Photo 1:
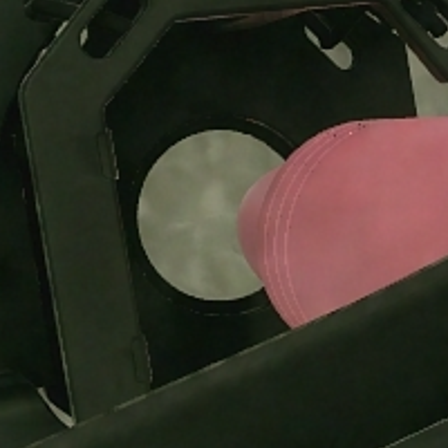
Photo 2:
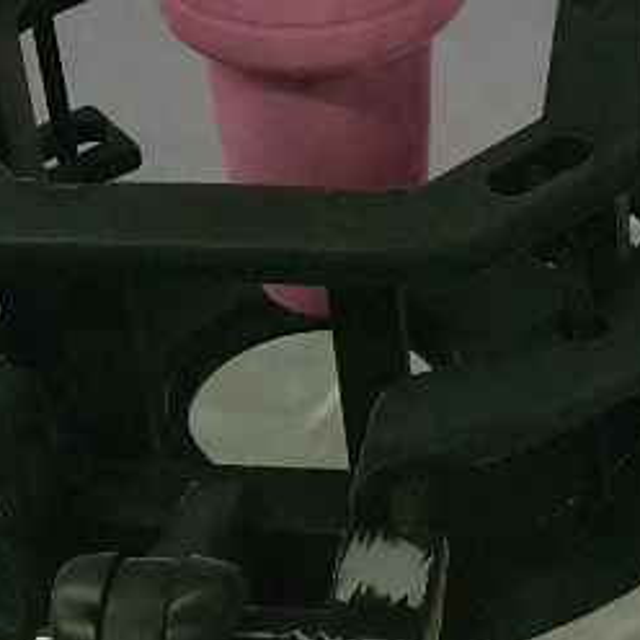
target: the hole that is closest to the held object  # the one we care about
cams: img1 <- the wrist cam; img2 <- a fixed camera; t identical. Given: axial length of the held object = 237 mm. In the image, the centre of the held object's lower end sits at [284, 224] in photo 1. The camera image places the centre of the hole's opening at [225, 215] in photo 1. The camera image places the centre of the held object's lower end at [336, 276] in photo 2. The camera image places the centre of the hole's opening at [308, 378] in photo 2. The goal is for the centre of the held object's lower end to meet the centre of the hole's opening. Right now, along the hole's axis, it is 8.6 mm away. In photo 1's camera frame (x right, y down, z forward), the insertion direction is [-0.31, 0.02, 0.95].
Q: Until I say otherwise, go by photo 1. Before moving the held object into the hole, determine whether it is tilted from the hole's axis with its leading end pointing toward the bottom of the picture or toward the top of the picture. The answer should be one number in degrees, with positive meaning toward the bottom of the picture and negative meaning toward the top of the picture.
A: -0.9
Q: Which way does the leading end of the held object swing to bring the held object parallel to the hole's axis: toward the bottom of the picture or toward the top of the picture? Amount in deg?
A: down, 0.9 deg
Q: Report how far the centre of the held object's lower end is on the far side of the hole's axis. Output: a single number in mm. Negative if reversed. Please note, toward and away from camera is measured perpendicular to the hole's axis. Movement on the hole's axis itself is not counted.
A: 7.3
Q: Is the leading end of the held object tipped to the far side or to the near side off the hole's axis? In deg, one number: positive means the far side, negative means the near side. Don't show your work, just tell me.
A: -1.2
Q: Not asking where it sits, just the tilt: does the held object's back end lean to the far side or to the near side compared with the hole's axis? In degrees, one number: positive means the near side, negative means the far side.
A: -1.2
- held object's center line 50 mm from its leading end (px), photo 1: [409, 246]
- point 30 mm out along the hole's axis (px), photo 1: [280, 221]
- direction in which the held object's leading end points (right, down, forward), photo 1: [-0.32, 0.00, 0.95]
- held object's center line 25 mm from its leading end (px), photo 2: [321, 78]
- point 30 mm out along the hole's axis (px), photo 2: [282, 147]
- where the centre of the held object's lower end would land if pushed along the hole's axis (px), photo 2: [343, 339]
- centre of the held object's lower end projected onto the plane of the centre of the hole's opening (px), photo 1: [268, 222]
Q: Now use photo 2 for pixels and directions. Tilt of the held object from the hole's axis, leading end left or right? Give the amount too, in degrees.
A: left, 1.4 deg
